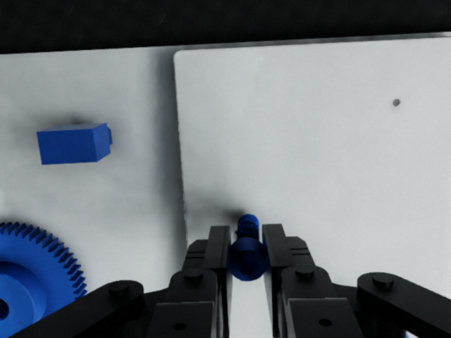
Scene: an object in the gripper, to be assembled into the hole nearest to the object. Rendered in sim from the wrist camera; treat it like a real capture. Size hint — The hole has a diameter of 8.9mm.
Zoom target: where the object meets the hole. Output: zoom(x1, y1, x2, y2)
zoom(190, 160, 290, 260)
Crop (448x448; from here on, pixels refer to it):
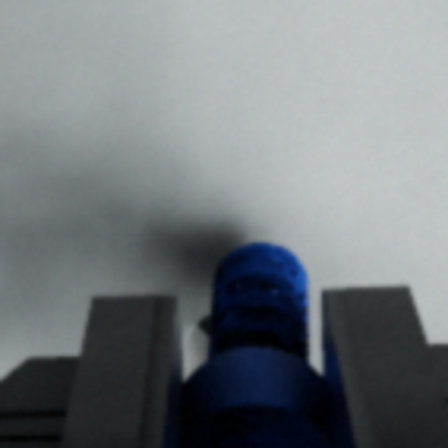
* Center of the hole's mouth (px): [232, 357]
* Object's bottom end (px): [260, 282]
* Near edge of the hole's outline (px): [235, 310]
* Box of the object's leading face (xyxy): [212, 240, 308, 323]
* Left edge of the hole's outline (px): [182, 354]
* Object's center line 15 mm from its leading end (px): [257, 377]
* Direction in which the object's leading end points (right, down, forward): [0.06, -0.40, 0.91]
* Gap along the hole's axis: 3.7 mm
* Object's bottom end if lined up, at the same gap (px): [231, 374]
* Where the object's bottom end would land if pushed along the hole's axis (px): [260, 267]

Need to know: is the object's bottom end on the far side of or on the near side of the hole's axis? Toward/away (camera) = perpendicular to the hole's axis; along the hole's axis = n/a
Near side

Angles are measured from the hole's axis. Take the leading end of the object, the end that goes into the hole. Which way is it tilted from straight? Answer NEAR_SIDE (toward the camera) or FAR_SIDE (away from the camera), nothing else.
NEAR_SIDE
